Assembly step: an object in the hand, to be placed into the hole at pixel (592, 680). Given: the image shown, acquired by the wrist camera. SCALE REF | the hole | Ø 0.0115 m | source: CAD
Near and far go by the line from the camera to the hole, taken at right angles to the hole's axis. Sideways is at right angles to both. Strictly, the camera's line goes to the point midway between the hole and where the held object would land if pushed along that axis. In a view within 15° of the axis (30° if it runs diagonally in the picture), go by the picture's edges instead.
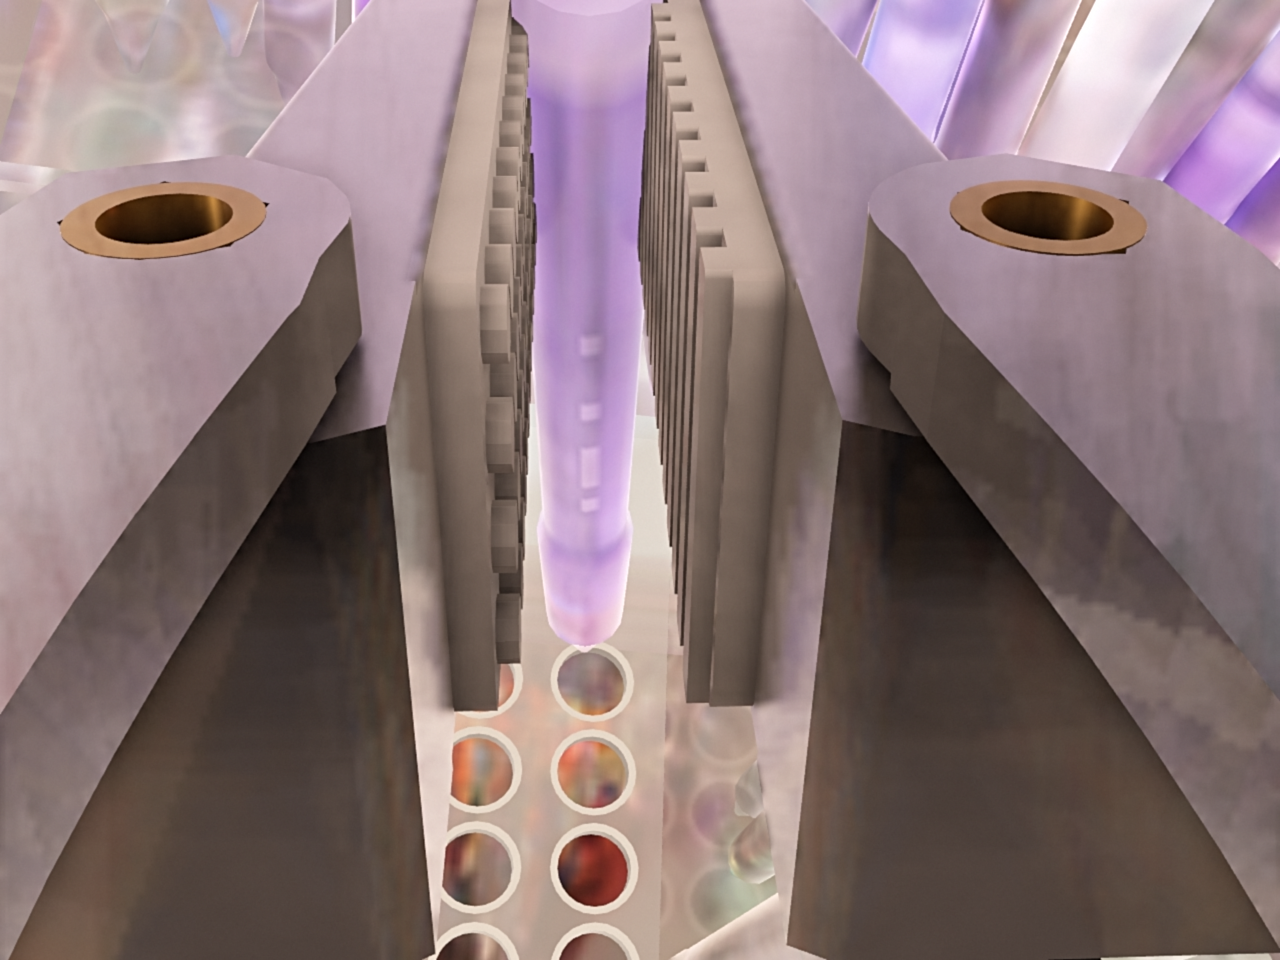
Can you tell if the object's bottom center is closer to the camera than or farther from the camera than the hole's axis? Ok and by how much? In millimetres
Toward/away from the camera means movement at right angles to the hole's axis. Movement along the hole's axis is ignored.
Closer, 5 mm
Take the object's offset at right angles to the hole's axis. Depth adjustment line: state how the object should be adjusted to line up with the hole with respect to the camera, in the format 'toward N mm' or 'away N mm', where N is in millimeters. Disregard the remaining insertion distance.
away 5 mm
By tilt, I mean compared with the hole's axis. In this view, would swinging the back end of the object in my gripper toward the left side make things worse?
Yes
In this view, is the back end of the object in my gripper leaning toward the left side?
Yes
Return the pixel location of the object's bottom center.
[584, 647]
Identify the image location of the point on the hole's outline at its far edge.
[607, 650]
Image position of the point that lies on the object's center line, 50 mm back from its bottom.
[585, 507]
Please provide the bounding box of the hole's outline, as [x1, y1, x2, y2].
[557, 646, 627, 715]
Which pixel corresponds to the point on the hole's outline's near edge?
[577, 711]
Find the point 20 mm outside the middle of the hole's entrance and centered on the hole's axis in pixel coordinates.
[613, 641]
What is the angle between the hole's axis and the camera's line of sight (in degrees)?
19 degrees
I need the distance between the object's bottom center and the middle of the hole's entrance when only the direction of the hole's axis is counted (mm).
25 mm
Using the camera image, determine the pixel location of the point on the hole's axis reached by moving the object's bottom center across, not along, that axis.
[618, 630]
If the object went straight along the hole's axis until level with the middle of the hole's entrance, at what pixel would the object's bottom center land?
[561, 696]
